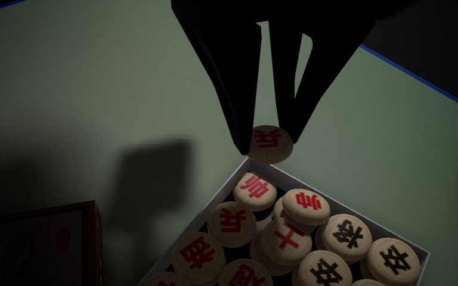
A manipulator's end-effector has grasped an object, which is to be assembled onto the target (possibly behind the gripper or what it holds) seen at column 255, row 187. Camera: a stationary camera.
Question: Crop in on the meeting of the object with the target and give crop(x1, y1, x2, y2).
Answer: crop(200, 120, 330, 250)
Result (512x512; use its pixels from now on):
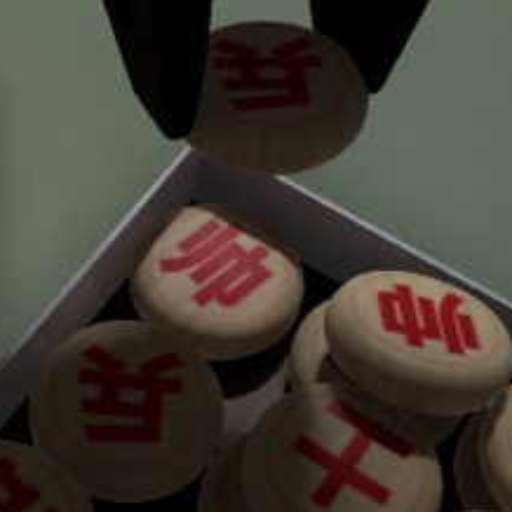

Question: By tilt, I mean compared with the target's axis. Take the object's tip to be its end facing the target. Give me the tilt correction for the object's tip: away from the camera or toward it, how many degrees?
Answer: Away from the camera, 8°

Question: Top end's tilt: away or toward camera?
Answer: away

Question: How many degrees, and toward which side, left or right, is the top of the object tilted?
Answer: 5 degrees, left

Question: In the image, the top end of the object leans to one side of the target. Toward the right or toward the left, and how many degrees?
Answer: Toward the left, 5°

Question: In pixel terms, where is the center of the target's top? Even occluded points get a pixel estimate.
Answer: [219, 265]

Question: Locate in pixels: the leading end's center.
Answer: [264, 118]

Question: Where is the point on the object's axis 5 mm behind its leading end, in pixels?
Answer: [267, 90]

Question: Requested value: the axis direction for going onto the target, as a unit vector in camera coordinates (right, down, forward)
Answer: [-0.05, 0.65, 0.76]

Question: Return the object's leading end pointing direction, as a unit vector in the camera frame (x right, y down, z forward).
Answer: [0.00, 0.76, 0.65]

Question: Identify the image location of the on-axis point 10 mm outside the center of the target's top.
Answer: [226, 226]

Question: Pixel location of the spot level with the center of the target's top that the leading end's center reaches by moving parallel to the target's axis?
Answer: [235, 265]

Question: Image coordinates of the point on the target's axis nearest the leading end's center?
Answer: [246, 118]
